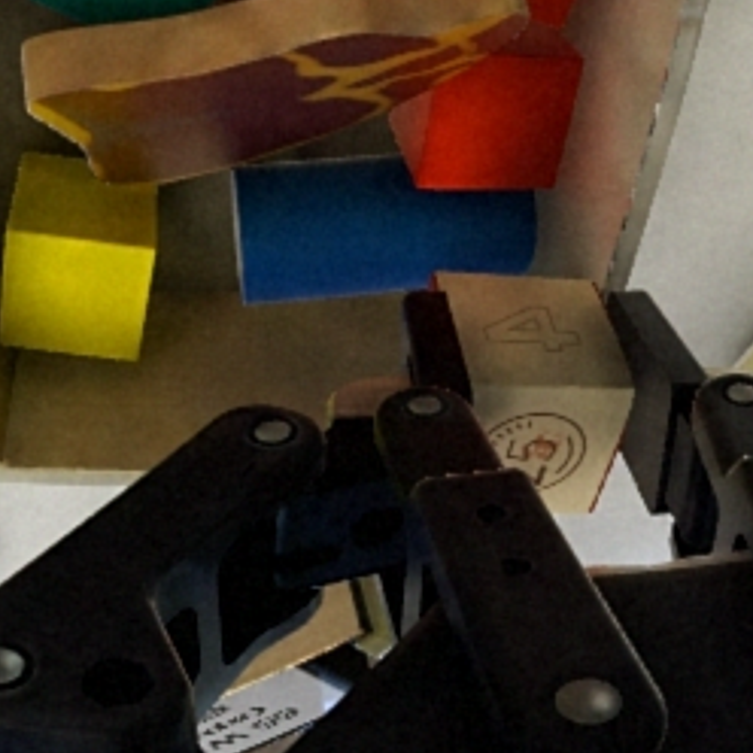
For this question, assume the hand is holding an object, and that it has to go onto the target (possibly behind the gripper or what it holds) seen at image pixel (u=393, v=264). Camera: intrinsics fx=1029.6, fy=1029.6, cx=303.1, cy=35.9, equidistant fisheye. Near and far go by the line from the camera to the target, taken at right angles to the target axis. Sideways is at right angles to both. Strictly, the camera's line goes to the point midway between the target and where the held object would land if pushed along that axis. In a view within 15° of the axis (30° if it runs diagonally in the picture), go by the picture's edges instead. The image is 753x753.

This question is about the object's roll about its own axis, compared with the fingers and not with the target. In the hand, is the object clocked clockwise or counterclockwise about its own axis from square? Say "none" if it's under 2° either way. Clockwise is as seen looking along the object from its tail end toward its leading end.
clockwise
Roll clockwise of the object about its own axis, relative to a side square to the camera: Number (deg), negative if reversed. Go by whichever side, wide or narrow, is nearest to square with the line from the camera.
23.6
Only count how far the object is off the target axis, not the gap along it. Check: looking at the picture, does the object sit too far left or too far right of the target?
Too far right
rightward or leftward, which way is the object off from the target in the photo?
rightward
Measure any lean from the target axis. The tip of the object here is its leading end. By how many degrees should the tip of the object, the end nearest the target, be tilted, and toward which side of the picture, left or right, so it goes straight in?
5.9° to the left
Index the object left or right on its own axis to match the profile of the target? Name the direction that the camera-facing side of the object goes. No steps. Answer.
left
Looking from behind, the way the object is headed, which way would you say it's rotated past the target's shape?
Clockwise.
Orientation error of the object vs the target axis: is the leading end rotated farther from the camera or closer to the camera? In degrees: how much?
farther, 4.6°
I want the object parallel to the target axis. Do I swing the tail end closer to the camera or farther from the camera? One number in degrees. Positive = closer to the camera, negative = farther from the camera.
-4.6
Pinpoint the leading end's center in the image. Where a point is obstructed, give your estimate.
(497,340)
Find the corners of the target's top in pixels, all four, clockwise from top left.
(241,254), (540,227), (534,270), (243,298)
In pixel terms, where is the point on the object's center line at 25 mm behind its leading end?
(521,434)
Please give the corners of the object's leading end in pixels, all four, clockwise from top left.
(430,268), (594,279), (556,402), (402,395)
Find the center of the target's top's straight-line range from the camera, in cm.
20.9 cm
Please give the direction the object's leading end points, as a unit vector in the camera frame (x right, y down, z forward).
[0.00, -0.36, 0.93]
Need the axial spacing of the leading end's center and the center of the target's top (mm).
30.6 mm
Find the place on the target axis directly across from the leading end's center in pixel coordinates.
(428,363)
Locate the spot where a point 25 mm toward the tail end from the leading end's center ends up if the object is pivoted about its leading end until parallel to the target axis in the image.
(539,437)
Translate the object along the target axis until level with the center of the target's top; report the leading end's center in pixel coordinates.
(454,243)
